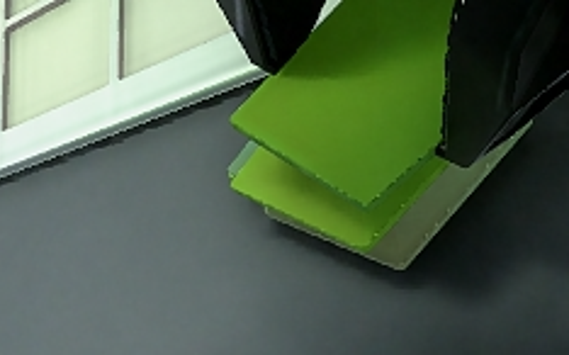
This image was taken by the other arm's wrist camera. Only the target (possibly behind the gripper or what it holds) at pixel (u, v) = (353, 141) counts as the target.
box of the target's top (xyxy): [226, 35, 513, 250]
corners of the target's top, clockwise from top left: [343, 35], [513, 84], [363, 250], [226, 186]
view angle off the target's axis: 27 deg
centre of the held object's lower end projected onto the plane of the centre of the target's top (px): [394, 126]

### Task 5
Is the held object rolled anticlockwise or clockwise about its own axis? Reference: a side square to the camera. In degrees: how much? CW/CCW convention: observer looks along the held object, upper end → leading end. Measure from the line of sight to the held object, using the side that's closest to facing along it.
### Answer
anticlockwise, 35 deg

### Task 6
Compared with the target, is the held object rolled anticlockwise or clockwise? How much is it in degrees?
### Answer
clockwise, 7 deg

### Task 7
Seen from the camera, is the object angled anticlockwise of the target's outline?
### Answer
No

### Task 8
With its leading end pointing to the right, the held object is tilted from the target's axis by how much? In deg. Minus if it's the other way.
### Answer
-6

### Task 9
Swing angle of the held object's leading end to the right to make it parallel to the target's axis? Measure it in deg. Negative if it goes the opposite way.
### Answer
6
